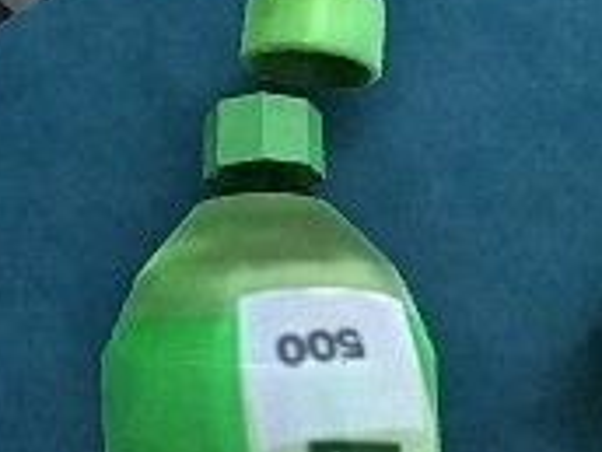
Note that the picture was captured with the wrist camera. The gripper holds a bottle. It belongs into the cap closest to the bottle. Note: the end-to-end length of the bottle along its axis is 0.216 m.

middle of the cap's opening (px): (310, 70)
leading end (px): (263, 116)
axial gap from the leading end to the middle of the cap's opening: 10.1 mm
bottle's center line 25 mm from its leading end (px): (264, 227)
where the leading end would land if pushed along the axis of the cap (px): (268, 73)

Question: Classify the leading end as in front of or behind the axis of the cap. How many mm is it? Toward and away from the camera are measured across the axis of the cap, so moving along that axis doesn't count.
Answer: Hard to tell from this view: somewhere between 2.0 mm behind and 14.0 mm behind. A closer look or another angle would help.
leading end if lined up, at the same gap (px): (305, 115)
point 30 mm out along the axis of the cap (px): (295, 208)
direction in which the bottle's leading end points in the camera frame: [-0.02, -0.95, 0.30]

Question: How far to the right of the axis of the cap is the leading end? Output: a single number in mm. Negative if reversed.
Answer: -9.1

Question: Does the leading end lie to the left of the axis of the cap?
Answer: yes

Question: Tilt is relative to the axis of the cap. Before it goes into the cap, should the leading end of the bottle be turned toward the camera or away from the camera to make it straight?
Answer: toward
